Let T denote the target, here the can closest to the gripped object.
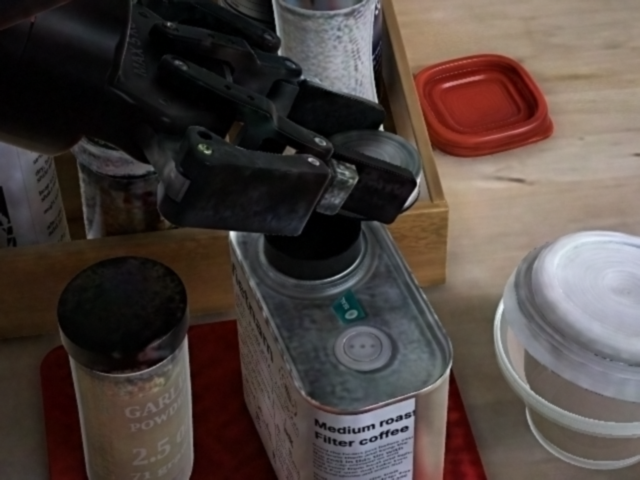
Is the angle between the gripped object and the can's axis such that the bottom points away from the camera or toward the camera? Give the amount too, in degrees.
6° toward
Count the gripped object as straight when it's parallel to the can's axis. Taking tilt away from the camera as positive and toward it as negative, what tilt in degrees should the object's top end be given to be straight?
-6°
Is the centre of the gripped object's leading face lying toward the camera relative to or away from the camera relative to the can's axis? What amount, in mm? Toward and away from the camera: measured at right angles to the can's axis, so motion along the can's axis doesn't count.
15 mm away
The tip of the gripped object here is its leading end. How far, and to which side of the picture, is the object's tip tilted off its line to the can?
2° to the left
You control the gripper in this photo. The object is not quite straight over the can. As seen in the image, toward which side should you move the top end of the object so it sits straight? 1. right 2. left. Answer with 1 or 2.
2
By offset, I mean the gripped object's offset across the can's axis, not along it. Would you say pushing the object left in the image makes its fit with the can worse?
No
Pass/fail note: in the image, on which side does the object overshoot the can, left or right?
Right
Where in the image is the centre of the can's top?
[312, 226]
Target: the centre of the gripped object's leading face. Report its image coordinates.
[365, 186]
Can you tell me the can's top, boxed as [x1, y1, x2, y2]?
[262, 191, 361, 262]
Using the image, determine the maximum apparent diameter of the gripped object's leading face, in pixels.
109
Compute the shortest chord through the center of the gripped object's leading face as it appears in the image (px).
67
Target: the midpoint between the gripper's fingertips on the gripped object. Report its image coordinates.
[390, 165]
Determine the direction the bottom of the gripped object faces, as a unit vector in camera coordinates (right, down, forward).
[-0.01, 0.77, 0.64]
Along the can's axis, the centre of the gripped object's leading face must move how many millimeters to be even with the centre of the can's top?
6 mm
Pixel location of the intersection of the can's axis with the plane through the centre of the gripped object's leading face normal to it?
[311, 214]
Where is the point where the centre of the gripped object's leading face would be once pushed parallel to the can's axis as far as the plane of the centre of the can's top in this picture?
[365, 197]
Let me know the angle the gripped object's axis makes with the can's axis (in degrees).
7
